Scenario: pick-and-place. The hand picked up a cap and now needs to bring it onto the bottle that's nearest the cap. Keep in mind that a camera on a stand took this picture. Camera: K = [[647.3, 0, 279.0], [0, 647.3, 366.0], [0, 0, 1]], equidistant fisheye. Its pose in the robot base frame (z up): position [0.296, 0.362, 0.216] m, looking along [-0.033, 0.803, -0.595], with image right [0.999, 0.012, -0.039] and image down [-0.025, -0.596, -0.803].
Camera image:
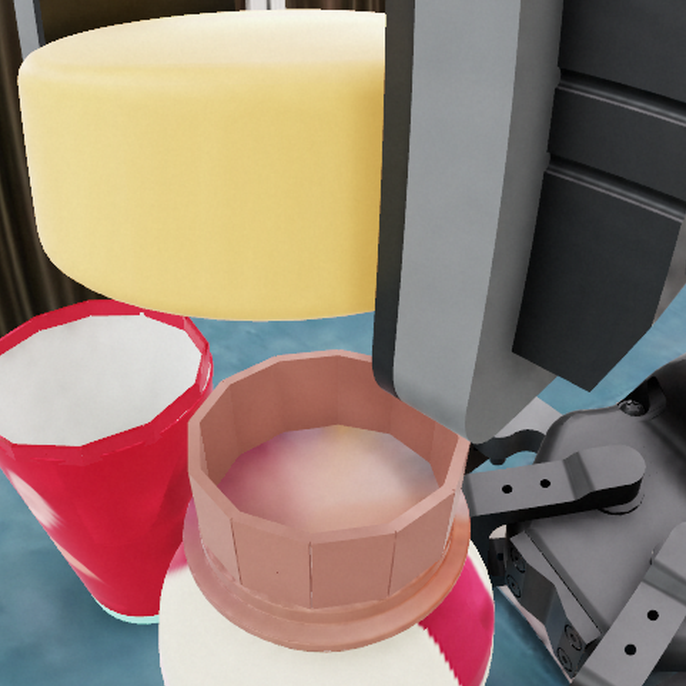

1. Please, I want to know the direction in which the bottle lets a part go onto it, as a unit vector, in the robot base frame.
[0.00, 0.00, -1.00]
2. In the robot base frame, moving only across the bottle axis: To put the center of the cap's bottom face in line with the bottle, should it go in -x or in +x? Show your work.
Move right ≈ 5.3 mm, along [1.00, -0.01, 0.00]
Move away from the camera ≈ 5.4 mm, along [0.01, 1.00, 0.00]
x: 5.3 × 1.0 + 5.4 × 0.01 = 5.4 mm
Answer: +x
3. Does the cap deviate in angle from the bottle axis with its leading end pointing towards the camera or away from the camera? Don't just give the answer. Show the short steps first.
If it were straight, the cap would be seen about 67° from end-on
It's seen about 68° from end-on
Its back end leans 68 - 67 = 1° away from the camera, so its leading end points towards the camera
Answer: Towards
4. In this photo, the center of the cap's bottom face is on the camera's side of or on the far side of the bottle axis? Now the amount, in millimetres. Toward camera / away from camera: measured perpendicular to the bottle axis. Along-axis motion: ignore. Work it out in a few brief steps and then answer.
Leading end at (268, 218), bottle at (328, 429)
Gap along the axis ≈ 28.7 mm
Pushed straight on, it lands at (281, 462)
Its miss has a component of 32.7 px towards the camera
Scale that way ≈ 6.1 px/mm
Offset = 32.7 / 6.1 = 5.4 mm
Answer: Camera's side, 5.4 mm
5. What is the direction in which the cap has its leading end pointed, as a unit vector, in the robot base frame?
[-0.04, -0.03, -1.00]
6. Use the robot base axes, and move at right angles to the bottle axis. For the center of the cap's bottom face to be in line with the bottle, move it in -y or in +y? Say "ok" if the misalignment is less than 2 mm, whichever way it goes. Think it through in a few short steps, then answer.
Move right ≈ 5.3 mm, along [1.00, -0.01, 0.00]
Move away from the camera ≈ 5.4 mm, along [0.01, 1.00, 0.00]
y: 5.3 × -0.01 + 5.4 × 1.0 = 5.3 mm
Answer: +y
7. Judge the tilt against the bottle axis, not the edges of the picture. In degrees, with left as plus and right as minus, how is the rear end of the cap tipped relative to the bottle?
-2°
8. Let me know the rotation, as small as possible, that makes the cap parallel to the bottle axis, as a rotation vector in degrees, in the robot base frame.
[2, -2, 0]
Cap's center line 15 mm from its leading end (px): (267, 40)
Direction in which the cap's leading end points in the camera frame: [0.00, 0.82, 0.57]
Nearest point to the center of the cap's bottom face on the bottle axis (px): (328, 194)
